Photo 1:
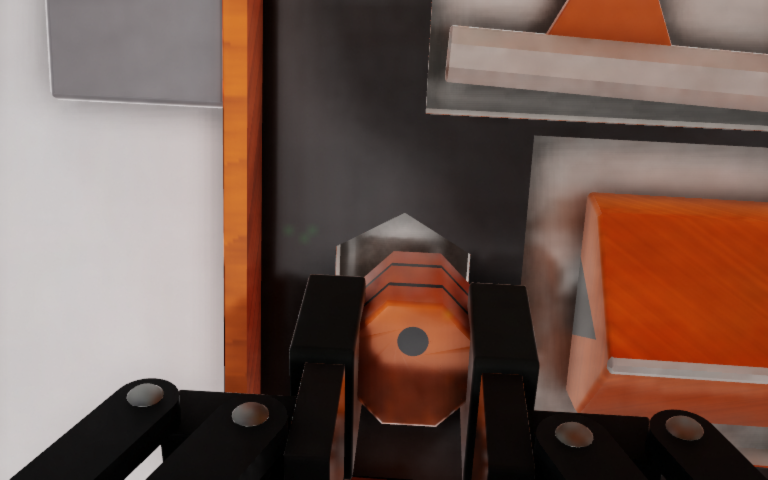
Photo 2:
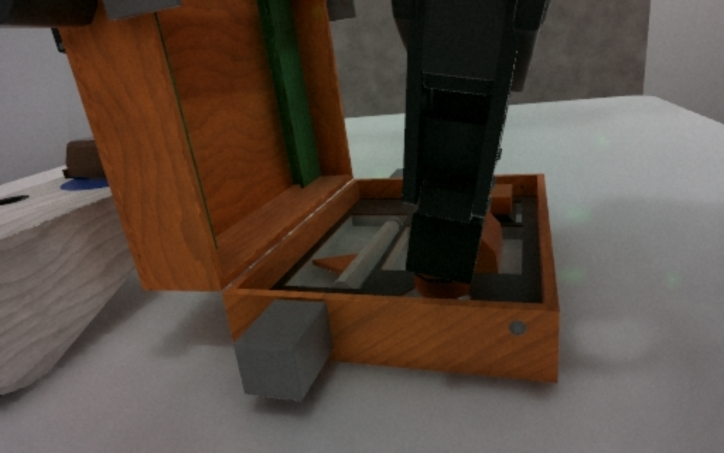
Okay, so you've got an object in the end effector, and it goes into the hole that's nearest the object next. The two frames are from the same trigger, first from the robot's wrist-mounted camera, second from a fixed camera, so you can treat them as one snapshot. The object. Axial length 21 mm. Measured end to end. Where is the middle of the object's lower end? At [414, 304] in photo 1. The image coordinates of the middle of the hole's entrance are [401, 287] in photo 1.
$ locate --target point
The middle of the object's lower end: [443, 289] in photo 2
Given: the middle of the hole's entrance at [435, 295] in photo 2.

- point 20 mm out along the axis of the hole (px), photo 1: [394, 343]
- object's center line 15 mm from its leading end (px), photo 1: [412, 346]
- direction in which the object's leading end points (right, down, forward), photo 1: [0.05, -0.26, 0.96]
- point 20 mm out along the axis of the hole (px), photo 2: [431, 231]
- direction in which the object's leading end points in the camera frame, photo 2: [0.12, 0.94, 0.33]
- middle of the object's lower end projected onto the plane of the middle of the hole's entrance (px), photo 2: [443, 292]
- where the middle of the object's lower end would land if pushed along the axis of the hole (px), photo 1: [414, 302]
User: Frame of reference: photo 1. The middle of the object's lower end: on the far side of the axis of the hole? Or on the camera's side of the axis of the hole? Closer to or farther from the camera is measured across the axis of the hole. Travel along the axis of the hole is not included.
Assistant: far side
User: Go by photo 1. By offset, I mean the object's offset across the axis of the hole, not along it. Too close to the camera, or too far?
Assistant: Too far.
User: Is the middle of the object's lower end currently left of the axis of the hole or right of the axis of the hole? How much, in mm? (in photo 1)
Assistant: 2.0 mm right
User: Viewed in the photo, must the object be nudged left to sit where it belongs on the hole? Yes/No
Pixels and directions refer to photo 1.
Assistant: Yes
